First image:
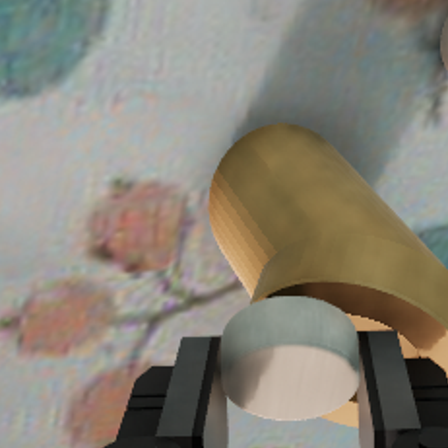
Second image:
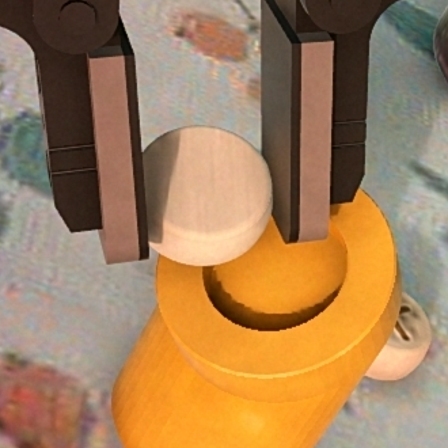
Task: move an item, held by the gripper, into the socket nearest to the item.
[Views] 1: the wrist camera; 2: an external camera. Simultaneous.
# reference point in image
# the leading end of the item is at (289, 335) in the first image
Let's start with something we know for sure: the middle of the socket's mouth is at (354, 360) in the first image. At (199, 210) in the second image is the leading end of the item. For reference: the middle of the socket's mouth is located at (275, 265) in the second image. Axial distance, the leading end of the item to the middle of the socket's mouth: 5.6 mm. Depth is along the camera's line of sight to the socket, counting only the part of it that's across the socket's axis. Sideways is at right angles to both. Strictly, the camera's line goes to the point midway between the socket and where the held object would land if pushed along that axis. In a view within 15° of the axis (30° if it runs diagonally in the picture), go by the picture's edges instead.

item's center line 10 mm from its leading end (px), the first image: (291, 384)
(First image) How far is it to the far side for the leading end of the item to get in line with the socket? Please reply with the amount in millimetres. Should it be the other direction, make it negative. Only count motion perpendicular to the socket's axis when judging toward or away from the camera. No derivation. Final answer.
+9.1
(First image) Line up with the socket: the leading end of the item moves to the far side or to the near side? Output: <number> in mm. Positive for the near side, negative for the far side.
-9.1
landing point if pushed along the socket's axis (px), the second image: (206, 226)
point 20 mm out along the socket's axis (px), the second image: (254, 206)
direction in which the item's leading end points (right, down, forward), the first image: [-0.02, -0.71, 0.71]
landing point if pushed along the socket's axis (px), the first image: (297, 310)
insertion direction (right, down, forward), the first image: [0.26, -0.66, 0.70]
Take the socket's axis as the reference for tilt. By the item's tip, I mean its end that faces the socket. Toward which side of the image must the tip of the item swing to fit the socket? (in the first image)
Right
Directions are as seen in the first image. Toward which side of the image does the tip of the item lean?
Left
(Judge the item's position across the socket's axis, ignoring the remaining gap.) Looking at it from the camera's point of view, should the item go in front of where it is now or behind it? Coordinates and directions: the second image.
front
